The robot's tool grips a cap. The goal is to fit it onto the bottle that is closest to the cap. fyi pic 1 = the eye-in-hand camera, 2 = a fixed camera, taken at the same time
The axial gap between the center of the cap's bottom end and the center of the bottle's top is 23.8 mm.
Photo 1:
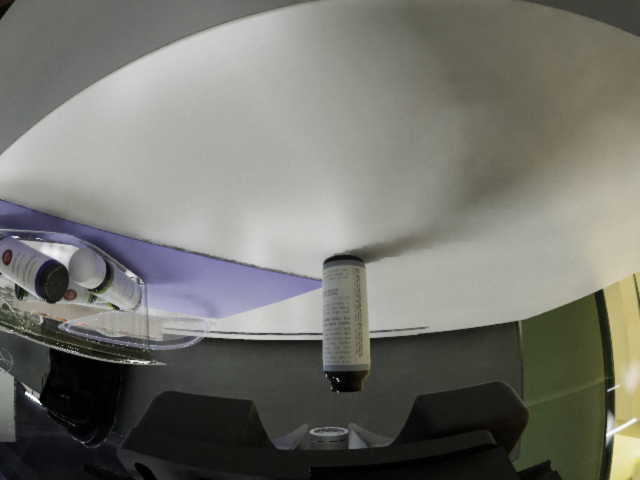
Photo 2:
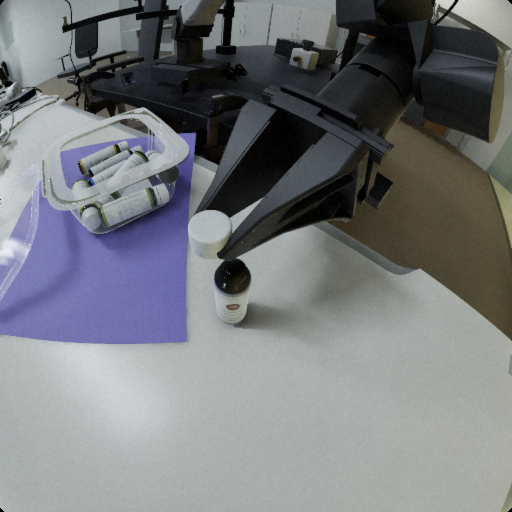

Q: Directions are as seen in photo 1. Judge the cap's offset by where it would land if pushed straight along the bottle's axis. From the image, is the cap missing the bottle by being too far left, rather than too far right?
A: Yes

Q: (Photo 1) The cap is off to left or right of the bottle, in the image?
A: Left

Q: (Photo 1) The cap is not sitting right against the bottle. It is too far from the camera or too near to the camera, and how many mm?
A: Too far from the camera, by 7.7 mm.

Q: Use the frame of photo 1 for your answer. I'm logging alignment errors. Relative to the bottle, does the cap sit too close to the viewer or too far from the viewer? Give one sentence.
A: It sits too far from the viewer.
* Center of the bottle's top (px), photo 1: (347, 390)
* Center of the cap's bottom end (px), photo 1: (329, 431)
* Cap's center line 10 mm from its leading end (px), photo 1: (329, 448)
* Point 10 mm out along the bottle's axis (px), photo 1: (347, 409)
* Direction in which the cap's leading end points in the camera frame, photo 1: [-0.01, -0.92, 0.40]
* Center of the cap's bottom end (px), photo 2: (210, 242)
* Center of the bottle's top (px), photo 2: (233, 269)
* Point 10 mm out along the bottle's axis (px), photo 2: (233, 259)
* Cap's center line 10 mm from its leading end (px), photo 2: (210, 229)
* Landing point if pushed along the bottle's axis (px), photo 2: (212, 267)
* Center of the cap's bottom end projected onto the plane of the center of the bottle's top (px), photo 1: (328, 389)

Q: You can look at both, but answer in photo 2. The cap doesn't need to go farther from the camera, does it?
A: No, it doesn't.

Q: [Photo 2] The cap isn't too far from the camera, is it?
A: Yes, it is.
